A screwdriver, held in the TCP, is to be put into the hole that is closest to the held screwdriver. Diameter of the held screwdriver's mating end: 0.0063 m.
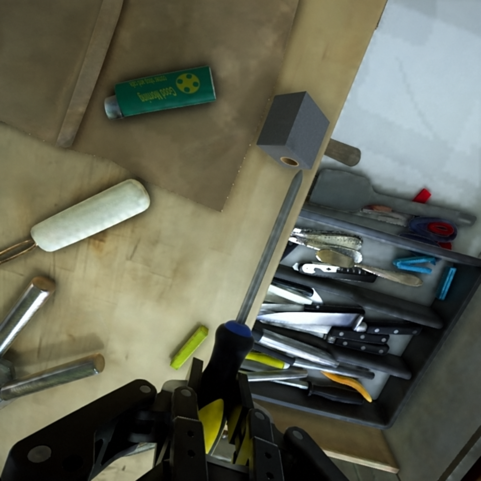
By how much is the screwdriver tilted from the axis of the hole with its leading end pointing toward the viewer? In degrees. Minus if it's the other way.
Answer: 0
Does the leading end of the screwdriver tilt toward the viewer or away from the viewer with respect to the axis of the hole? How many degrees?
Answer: 0°
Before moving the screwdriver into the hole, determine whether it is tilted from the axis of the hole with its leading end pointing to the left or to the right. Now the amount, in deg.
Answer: 0°
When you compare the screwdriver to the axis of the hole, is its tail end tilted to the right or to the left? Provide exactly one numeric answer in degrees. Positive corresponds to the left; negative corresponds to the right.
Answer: 0
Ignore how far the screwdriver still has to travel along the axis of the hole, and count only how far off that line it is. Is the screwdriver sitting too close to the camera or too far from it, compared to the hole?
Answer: Too close
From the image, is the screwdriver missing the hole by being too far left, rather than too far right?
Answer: No
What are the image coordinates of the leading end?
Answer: (301, 169)
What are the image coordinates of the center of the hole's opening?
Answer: (289, 161)
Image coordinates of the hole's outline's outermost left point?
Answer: (281, 158)
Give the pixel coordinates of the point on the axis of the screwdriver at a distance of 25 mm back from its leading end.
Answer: (286, 207)
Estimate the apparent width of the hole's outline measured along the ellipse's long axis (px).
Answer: 17 px
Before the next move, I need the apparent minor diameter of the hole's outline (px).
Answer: 6 px
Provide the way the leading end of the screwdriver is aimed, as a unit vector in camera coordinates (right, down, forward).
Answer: [0.37, -0.93, 0.01]
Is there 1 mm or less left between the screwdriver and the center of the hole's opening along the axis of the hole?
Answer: no
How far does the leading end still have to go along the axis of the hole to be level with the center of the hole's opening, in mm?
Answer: 10 mm
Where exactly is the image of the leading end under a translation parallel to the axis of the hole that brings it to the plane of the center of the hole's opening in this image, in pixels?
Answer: (307, 154)
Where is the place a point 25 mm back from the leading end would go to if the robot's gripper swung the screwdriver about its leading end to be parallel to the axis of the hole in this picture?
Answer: (286, 207)
